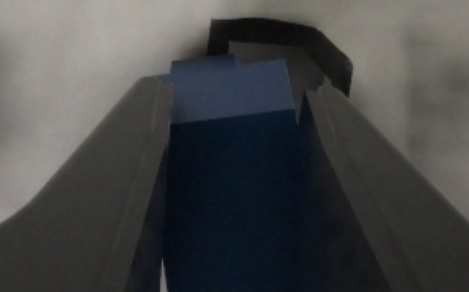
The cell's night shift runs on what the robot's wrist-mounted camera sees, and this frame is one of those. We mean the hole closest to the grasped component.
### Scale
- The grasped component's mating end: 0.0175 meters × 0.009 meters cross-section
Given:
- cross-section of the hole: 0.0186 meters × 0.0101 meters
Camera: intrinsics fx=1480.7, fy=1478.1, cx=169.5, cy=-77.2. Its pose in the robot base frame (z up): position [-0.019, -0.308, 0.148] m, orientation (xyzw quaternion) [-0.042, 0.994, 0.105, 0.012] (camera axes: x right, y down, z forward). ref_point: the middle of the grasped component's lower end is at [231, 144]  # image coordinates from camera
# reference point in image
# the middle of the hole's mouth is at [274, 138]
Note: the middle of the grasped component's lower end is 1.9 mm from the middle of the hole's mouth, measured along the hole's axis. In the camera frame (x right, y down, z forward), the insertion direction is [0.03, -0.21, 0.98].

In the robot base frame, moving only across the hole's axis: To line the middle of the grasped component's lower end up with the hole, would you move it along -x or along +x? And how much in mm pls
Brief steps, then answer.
Move right ≈ 4.0 mm, along [-0.99, -0.15, 0.00]
Move farther from the camera ≈ 0.3 mm, along [-0.15, 0.99, 0.00]
x: 4.0 × -0.99 + 0.3 × -0.15 = -4.0 mm
So: 4.0 mm -x
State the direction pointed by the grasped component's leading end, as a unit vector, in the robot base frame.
[0.00, 0.04, -1.00]
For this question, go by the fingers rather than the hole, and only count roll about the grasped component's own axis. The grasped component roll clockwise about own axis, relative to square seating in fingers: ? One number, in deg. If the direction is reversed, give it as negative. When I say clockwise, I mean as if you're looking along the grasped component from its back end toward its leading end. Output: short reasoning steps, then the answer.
Across its leading end, its midline runs from [184, 151] to [279, 138]
Square in the fingers, that would run from [183, 141] to [280, 148]
So it's rolled about 11° counterclockwise
So: -11
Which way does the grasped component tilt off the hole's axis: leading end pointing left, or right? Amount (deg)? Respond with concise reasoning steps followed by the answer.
Leading end at [231, 144]
20 mm back along its center line: [235, 223]
If it were straight, that would be at [233, 233]
The difference has a component of 2.3 px right
At about 12.48 px/mm, that's 2.3 / 12.48 = 0.2 mm
Its back end leans asin(0.2 / 20) = 1° that way, so its leading end points left
So: 1° left
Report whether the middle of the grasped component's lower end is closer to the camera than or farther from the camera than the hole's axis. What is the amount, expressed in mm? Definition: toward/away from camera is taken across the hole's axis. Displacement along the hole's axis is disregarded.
0.3 mm closer
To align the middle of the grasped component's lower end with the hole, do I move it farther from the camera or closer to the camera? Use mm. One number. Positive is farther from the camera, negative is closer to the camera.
0.3
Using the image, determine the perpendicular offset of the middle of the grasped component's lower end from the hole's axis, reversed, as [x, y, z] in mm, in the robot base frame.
[-4.0, -0.3, 0.0]
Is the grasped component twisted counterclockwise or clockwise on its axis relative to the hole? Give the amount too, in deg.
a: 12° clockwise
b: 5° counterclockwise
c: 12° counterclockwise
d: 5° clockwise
c
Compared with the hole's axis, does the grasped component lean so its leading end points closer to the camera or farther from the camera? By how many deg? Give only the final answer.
2° farther
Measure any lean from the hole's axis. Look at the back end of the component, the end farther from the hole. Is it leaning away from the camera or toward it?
Toward it
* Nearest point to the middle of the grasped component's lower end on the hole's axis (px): [274, 145]
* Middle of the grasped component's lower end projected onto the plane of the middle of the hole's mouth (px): [231, 137]
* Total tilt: 2°
